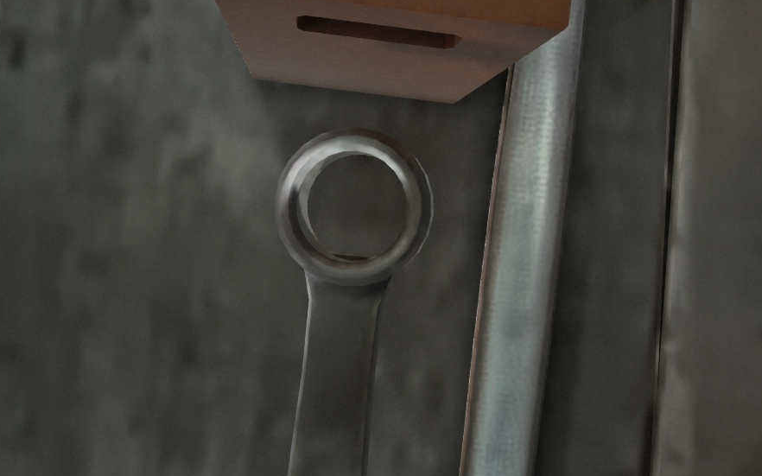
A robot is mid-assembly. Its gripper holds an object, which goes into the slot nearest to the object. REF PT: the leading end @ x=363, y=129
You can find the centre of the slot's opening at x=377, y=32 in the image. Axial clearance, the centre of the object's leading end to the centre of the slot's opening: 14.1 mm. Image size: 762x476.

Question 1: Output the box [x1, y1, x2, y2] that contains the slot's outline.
[295, 14, 464, 49]
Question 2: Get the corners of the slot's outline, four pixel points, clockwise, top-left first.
x=295, y=14, x=464, y=35, x=451, y=49, x=297, y=30
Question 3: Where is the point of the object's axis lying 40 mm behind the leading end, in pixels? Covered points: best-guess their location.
x=334, y=404
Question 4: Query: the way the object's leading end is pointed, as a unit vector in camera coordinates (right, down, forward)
[0.10, -0.99, -0.02]
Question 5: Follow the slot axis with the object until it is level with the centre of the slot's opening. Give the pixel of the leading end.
x=374, y=32
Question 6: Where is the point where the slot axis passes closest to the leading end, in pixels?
x=366, y=130
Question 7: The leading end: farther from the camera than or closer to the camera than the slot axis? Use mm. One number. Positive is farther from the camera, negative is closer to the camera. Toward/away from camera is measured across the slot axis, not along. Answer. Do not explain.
0
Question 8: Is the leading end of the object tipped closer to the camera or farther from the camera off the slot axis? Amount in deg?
0 deg
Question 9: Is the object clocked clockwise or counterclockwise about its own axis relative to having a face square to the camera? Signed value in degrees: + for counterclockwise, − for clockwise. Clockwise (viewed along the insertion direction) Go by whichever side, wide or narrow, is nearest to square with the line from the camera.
9
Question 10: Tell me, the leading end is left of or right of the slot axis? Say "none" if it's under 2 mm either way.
none
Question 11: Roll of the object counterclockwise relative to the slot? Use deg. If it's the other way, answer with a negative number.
12
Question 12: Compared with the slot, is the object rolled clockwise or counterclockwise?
Counterclockwise
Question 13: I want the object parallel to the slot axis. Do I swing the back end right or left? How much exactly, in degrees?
Left, 1 deg
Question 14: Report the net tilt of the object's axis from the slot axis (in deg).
1 deg
